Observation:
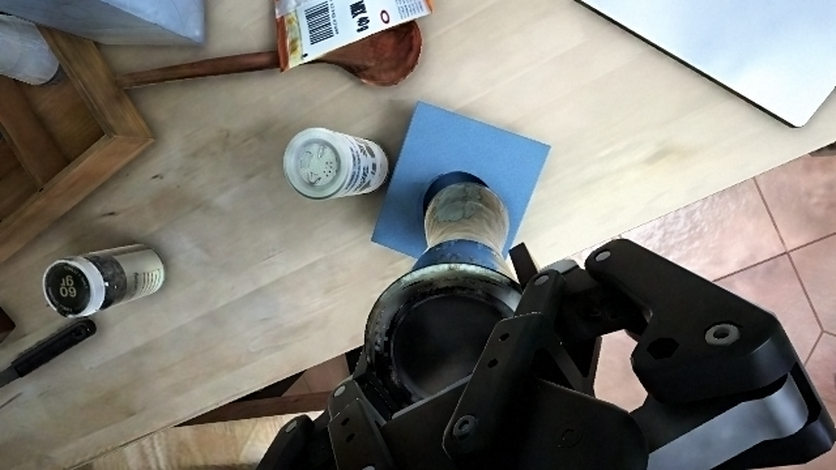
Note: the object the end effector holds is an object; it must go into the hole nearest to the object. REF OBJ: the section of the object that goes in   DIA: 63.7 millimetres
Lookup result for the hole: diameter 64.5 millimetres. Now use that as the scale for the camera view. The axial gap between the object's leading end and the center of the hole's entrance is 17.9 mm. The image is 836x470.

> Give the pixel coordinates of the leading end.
(466, 223)
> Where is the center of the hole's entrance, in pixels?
(456, 211)
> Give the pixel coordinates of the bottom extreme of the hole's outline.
(455, 251)
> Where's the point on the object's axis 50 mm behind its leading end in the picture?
(465, 241)
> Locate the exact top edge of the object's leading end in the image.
(467, 181)
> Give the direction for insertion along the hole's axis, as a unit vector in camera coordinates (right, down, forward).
[0.17, -0.14, 0.98]
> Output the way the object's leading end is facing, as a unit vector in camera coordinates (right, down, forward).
[0.11, -0.26, 0.96]
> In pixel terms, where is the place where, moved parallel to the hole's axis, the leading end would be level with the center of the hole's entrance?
(467, 220)
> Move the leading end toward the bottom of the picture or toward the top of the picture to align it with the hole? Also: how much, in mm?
up, 7 mm
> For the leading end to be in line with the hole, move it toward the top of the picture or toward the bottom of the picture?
up
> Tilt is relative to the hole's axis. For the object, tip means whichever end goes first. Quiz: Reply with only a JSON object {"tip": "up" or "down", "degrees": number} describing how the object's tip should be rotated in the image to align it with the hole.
{"tip": "down", "degrees": 7}
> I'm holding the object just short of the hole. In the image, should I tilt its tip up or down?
Down
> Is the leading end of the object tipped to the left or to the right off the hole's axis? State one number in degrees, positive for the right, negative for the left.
-3
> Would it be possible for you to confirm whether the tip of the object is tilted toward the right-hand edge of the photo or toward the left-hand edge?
It is tilted toward the left-hand edge.
